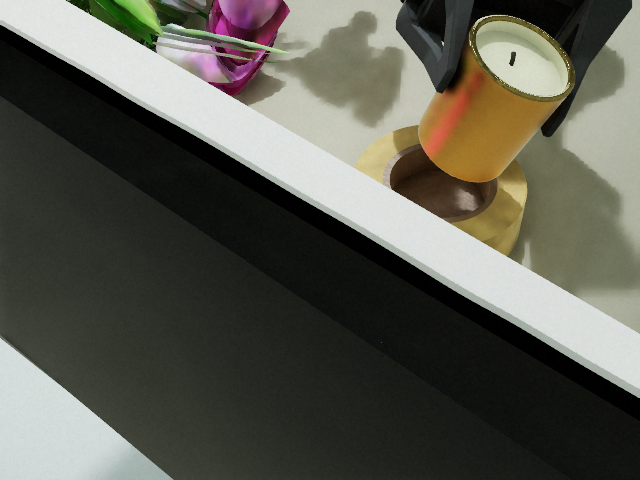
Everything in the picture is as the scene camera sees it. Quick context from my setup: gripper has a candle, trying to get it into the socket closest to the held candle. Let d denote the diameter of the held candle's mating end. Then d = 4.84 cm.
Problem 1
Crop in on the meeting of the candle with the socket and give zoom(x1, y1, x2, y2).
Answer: zoom(290, 10, 560, 280)
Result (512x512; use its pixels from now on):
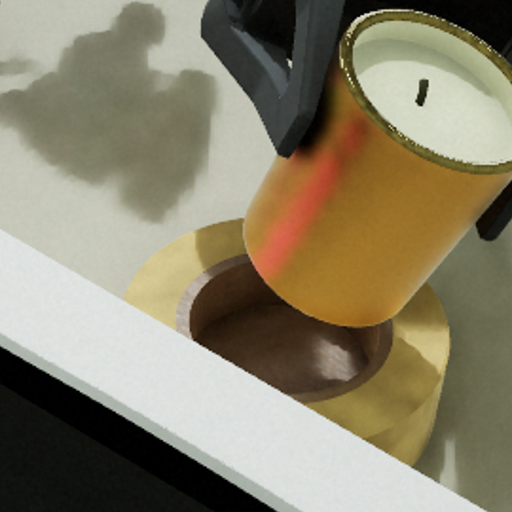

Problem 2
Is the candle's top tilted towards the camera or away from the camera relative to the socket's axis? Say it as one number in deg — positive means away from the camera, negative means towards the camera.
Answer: -1

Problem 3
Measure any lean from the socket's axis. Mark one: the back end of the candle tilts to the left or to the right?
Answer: right
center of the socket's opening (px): [284, 324]
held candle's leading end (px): [323, 259]
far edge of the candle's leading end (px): [331, 199]
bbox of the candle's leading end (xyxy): [240, 191, 404, 330]
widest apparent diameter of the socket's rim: 192 px
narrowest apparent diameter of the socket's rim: 133 px
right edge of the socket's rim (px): [380, 336]
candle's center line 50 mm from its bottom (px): [416, 124]
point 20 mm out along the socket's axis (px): [291, 269]
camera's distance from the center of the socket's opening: 51.5 cm
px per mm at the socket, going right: 3.8
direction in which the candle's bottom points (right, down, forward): [-0.34, 0.57, 0.75]
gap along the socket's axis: 24.5 mm
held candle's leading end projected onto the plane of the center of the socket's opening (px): [313, 326]
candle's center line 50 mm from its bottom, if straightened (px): [345, 103]
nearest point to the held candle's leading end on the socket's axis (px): [292, 256]
